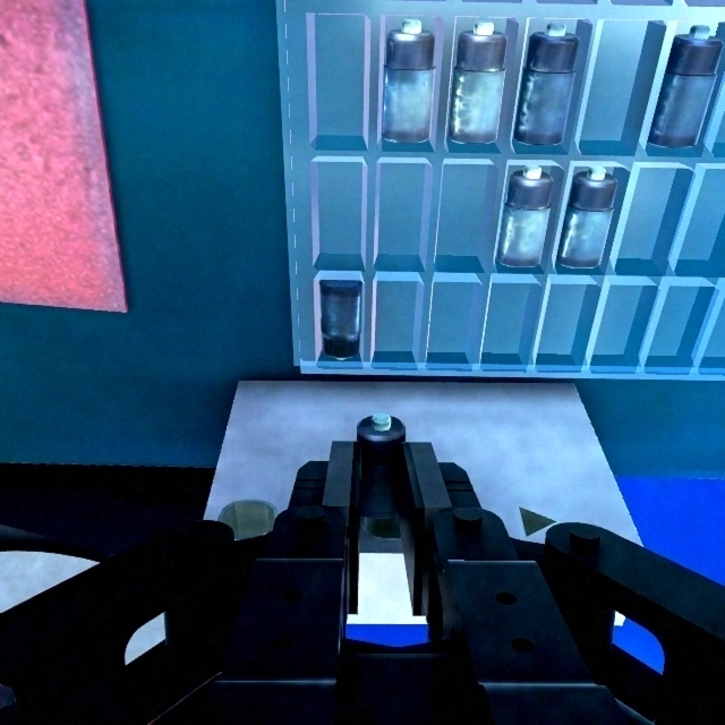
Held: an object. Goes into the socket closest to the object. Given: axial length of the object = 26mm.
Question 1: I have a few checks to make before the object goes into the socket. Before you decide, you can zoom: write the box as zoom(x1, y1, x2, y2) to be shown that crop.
zoom(270, 380, 510, 620)
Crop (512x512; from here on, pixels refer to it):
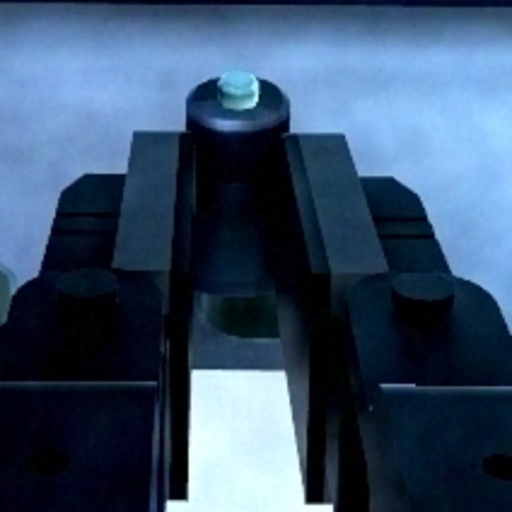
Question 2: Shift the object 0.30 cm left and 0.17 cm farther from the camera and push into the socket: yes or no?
No. That move goes the wrong way. Tilt the object's tail end 6 degrees closer to the camera, pivoting on its leading end. Shift the object 0.30 cm right and 0.17 cm farther from the camera. Then push it straight in.
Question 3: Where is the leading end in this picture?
(234, 270)
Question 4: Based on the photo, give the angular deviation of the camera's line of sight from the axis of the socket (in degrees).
42 degrees
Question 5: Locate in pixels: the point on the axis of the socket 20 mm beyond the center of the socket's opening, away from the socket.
(264, 176)
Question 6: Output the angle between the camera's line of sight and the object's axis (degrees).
49 degrees
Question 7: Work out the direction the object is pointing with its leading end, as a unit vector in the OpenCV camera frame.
[-0.01, 0.87, 0.49]
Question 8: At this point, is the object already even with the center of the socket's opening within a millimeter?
No
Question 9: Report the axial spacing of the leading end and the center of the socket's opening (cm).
0.67 cm
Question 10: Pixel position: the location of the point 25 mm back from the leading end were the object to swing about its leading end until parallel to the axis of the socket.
(239, 105)
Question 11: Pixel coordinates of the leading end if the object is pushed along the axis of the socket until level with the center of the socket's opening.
(232, 309)
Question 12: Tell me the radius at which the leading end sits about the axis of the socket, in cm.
0.35 cm
